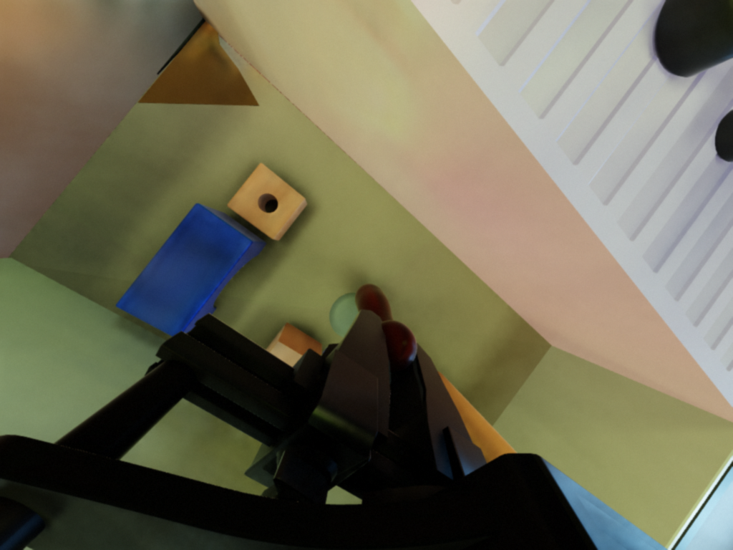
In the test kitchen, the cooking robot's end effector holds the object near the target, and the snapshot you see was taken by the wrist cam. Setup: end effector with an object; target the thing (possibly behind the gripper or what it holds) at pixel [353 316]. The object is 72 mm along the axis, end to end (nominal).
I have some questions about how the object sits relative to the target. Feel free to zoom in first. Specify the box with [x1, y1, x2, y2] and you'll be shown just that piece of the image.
[290, 200, 440, 350]
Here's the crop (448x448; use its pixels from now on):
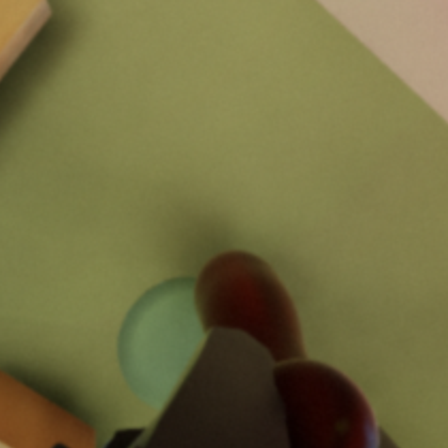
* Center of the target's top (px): x=189, y=346
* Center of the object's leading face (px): x=233, y=286
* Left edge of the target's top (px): x=117, y=351
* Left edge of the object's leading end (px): x=194, y=287
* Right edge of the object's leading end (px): x=271, y=285
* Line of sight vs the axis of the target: 20°
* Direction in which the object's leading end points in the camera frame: [-0.14, -0.20, 0.97]
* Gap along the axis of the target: 11.1 mm
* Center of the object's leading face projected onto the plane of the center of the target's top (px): x=223, y=275
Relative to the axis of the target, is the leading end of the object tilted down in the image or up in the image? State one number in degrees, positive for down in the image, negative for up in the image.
-4
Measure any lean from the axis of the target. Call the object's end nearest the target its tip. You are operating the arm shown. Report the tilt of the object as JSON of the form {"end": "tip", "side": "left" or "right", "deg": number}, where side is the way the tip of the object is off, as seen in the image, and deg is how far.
{"end": "tip", "side": "right", "deg": 4}
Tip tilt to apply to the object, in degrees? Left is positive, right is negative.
+4°
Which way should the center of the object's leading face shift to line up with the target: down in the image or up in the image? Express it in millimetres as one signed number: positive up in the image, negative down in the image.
-16.8
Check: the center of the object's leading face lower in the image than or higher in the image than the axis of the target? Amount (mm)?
Higher, 16.8 mm
